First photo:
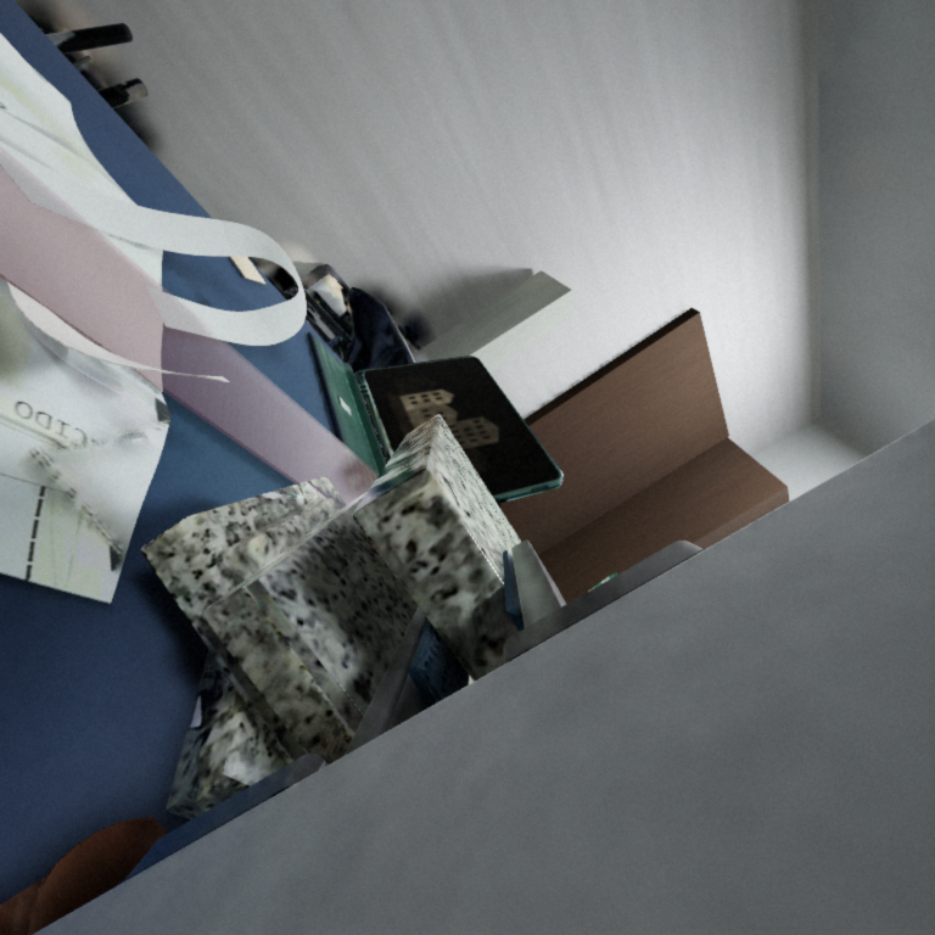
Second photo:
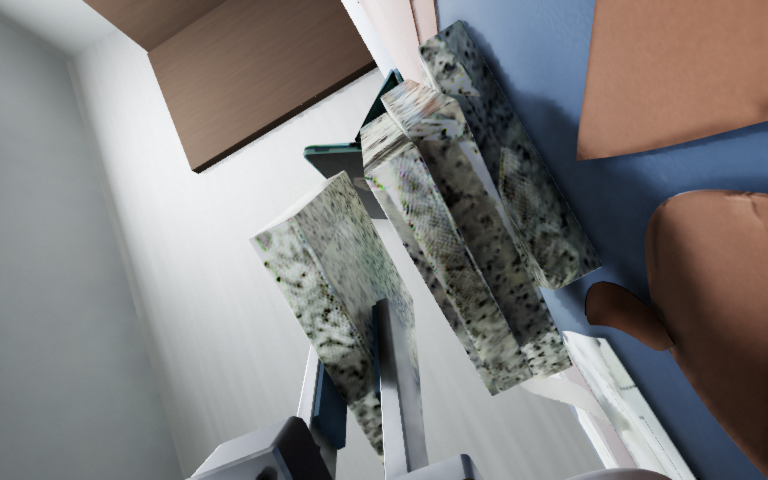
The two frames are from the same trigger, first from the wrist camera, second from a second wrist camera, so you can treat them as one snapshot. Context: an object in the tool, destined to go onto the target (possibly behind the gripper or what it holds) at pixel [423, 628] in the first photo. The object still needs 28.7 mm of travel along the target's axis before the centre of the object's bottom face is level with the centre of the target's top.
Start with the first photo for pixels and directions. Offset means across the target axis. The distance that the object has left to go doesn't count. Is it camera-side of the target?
Yes.
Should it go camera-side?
No.
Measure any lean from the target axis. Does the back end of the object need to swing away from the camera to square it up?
No
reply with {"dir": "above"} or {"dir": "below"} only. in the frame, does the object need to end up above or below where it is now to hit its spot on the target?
{"dir": "below"}
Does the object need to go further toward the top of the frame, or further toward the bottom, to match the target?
Further toward the bottom
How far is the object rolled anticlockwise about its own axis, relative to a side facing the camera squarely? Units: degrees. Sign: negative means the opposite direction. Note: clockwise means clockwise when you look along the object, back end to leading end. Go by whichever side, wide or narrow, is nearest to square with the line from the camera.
22.8
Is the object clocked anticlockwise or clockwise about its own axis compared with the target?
anticlockwise
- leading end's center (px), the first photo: [467, 576]
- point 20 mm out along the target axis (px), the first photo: [463, 603]
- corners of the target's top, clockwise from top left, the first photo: [257, 577], [380, 482], [499, 651], [504, 908]
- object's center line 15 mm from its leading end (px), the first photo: [500, 557]
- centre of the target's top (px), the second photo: [412, 237]
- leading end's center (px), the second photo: [375, 276]
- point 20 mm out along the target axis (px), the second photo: [381, 253]
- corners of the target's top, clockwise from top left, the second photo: [359, 129], [436, 266], [492, 398], [360, 171]
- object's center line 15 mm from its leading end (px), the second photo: [352, 287]
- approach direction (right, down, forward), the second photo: [0.87, -0.47, -0.13]
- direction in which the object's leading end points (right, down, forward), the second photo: [0.89, -0.42, -0.17]
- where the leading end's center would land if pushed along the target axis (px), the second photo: [421, 252]
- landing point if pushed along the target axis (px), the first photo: [409, 613]
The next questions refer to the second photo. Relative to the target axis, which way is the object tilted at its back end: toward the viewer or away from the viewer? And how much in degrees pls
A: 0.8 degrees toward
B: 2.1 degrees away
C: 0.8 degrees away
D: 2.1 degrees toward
B
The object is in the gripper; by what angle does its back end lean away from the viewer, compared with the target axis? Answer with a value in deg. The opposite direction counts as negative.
2.1
